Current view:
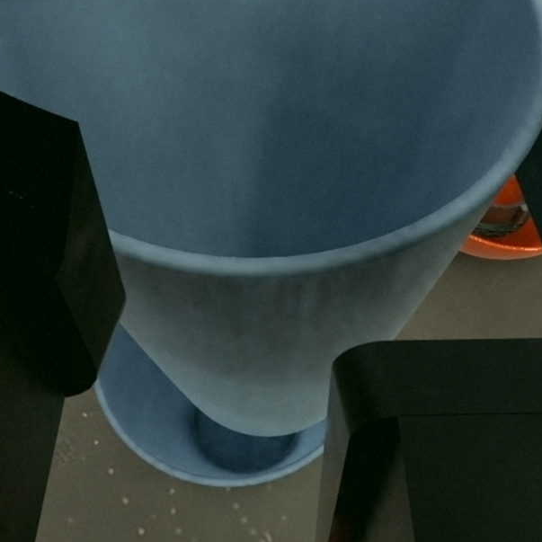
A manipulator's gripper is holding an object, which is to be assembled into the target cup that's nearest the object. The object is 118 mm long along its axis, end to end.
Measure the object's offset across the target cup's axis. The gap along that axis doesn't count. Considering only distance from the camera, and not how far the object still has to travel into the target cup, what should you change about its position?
Move it farther from the camera

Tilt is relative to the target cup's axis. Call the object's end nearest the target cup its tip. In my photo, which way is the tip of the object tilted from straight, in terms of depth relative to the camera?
Toward the camera

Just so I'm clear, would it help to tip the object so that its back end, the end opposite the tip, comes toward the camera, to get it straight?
Yes

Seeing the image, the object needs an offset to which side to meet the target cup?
The left

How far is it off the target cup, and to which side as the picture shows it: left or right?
10.5 mm to the right

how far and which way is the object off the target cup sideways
10.5 mm right
